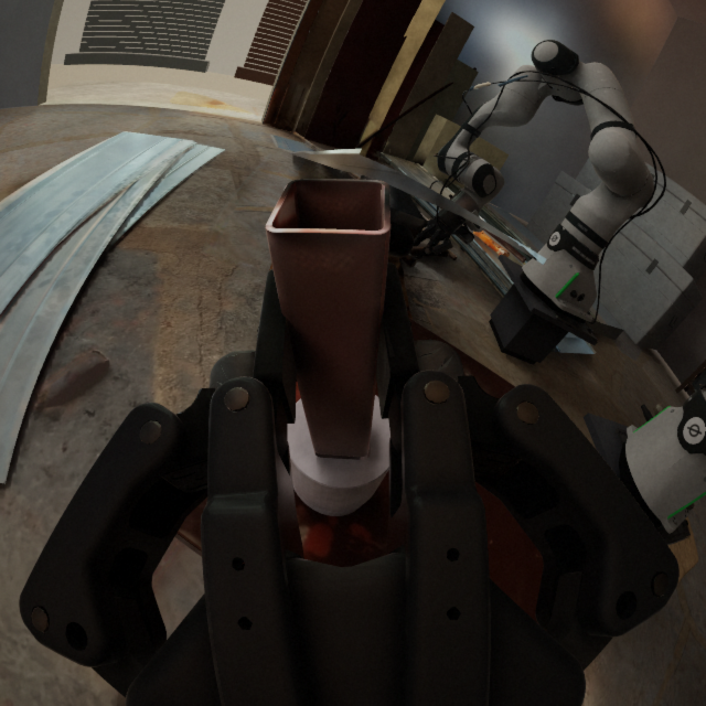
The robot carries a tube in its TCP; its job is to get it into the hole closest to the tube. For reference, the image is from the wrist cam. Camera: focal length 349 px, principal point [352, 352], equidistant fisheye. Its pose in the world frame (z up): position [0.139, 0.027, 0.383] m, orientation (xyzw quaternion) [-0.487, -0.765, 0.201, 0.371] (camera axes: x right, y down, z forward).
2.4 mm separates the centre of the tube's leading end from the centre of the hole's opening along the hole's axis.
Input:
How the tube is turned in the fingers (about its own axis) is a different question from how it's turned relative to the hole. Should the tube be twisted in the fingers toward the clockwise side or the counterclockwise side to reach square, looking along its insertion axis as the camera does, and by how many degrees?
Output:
the counterclockwise side, 8 degrees
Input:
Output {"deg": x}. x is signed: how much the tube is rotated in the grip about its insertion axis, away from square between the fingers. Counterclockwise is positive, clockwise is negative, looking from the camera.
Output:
{"deg": -8}
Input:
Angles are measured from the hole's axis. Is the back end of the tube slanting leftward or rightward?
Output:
It slants leftward.
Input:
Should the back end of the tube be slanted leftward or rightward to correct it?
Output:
It should be slanted rightward.
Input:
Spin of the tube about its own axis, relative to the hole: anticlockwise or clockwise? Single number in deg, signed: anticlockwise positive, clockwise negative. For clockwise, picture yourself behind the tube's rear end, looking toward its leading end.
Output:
-3
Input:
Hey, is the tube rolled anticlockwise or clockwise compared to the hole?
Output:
Clockwise
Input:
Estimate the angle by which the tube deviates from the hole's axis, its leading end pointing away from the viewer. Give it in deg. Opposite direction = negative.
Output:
1
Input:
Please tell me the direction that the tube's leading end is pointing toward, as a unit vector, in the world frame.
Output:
[-0.24, 0.31, -0.92]
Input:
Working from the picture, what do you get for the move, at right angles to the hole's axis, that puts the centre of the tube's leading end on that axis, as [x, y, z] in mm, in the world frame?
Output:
[0.0, 0.1, 0.0]
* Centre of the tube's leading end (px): [343, 430]
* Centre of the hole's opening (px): [342, 432]
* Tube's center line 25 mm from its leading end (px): [341, 402]
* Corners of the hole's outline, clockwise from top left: [317, 406], [369, 409], [370, 460], [313, 456]
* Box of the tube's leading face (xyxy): [312, 404, 371, 457]
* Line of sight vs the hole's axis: 25°
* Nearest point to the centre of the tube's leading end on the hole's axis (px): [343, 430]
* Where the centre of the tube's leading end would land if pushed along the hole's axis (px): [342, 432]
